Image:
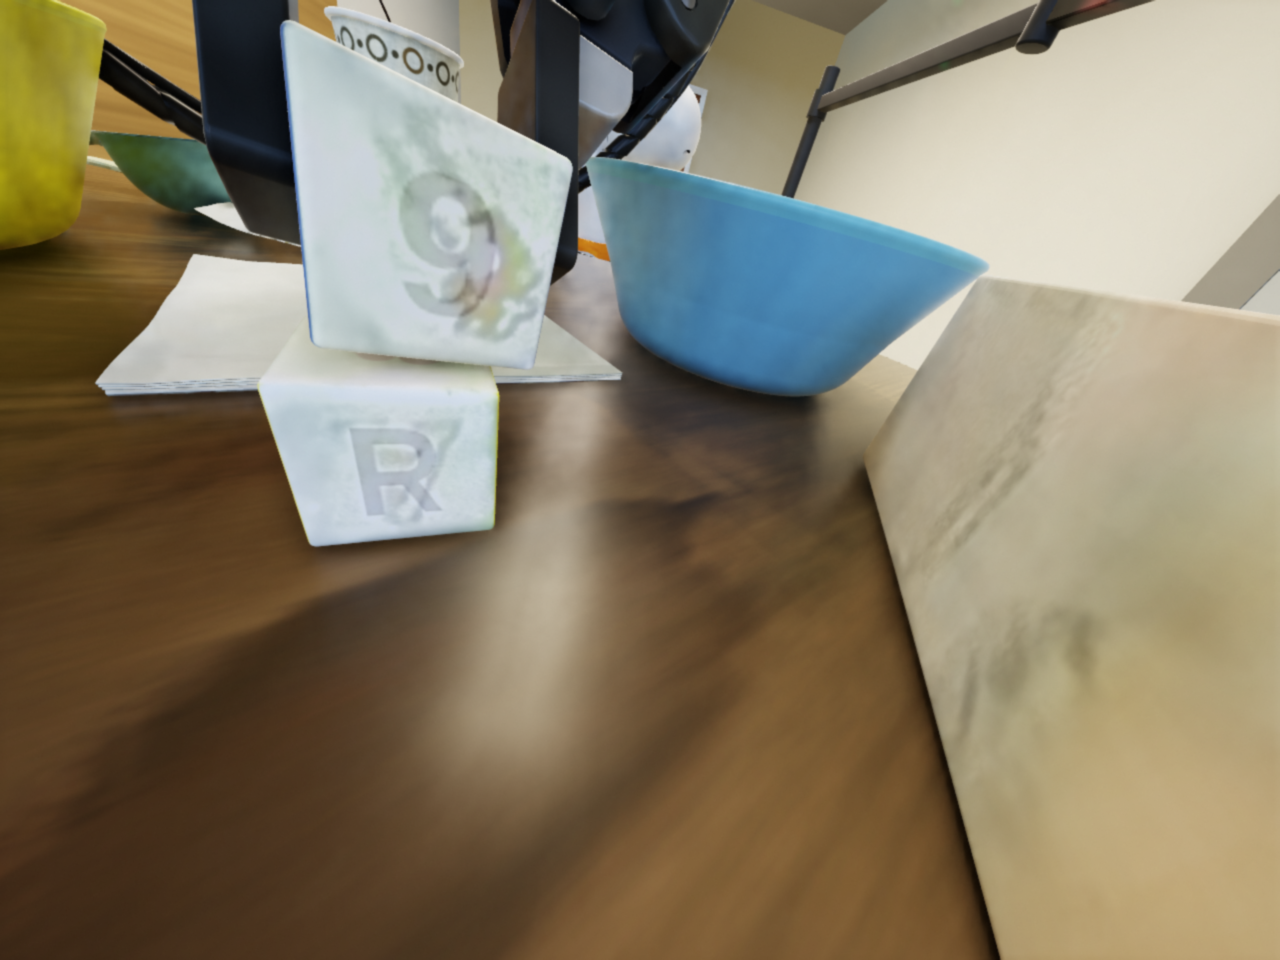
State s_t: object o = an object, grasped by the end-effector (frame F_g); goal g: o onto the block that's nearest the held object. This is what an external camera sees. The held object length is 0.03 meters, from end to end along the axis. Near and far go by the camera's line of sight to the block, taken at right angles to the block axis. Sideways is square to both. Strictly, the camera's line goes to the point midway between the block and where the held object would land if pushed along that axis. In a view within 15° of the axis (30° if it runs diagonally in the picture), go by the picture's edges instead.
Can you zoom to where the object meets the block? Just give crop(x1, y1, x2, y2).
crop(220, 40, 760, 580)
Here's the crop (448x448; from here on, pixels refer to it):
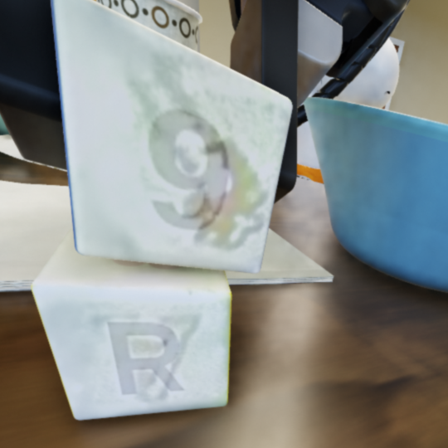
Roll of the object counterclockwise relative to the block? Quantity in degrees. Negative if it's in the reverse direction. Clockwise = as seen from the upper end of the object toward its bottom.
10.8
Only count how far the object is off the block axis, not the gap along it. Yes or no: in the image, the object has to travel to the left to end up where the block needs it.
Yes
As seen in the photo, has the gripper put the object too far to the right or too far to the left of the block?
It has put it too far to the right.
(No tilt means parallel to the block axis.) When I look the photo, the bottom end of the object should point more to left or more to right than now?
right
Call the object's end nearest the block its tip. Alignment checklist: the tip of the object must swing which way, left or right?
right
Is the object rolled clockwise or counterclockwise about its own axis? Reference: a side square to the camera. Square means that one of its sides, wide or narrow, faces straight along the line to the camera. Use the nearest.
counterclockwise
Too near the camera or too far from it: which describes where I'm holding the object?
Too far from it.
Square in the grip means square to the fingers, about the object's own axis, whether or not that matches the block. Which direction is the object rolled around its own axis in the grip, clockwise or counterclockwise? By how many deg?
3.8 deg counterclockwise
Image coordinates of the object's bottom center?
(166, 239)
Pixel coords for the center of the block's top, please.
(145, 257)
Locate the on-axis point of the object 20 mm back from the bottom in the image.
(171, 127)
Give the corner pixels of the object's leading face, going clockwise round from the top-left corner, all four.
(70, 201), (218, 229), (261, 276), (75, 257)
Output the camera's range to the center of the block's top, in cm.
7.9 cm
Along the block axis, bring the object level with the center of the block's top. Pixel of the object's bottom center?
(167, 251)
